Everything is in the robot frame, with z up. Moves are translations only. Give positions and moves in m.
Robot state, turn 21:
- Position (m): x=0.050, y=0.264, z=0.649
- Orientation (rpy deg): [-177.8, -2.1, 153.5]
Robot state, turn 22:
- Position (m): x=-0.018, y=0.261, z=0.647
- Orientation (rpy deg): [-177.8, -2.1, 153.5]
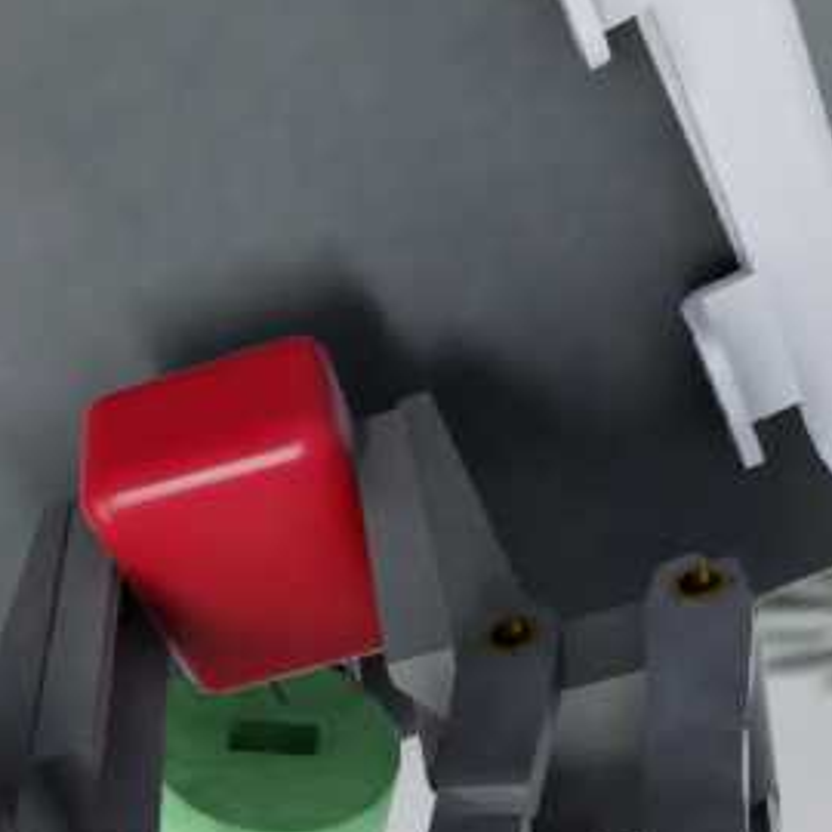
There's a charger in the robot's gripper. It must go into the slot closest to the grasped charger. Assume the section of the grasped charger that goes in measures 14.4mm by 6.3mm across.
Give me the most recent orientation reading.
[-177.8, -2.1, 153.5]
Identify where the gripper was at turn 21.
x=0.050, y=0.264, z=0.649
